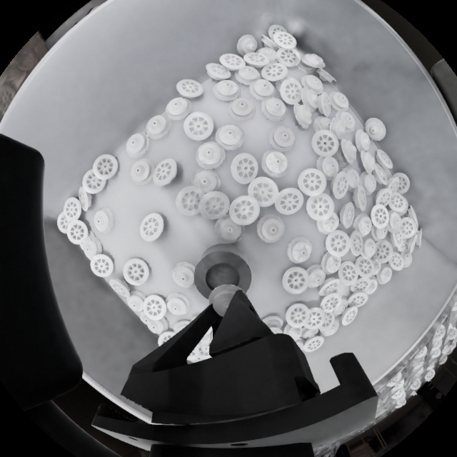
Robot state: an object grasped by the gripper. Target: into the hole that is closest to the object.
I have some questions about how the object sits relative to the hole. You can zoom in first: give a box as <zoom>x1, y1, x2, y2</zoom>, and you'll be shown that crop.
<zoom>170, 230, 270, 330</zoom>
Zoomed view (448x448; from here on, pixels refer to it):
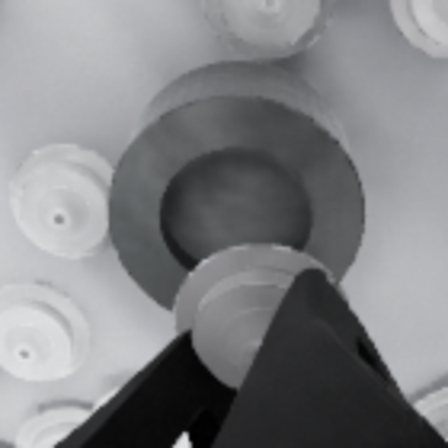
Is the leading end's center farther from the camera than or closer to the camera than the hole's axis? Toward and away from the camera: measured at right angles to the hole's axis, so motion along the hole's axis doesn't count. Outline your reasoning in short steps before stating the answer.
Leading end at (262, 316), hole at (235, 220)
Gap along the axis ≈ 30.1 mm
Pushed straight in, it lands at (261, 239)
Its miss has a component of 18.4 px farther from the camera
Scale that way ≈ 4.65 px/mm
Offset = 18.4 / 4.65 = 4.0 mm
So: Farther
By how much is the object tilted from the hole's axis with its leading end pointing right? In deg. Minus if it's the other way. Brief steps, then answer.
Leading end at (262, 316)
10 mm back along its center line: (259, 351)
If it were straight, that would be at (262, 349)
The difference has a component of 3.2 px left
At about 6.63 px/mm, that's 3.2 / 6.63 = 0.5 mm
Its tail end leans asin(0.5 / 10) = 3° that way, so its leading end points right
So: 3
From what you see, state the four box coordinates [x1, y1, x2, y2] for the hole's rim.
[159, 148, 312, 286]
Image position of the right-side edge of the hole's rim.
(312, 221)
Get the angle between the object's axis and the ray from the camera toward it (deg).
33°
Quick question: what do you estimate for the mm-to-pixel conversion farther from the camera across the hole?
4.7
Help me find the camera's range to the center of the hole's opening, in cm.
16.5 cm
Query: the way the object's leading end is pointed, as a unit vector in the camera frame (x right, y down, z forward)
[0.04, -0.19, 0.98]
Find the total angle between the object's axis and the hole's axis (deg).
4°
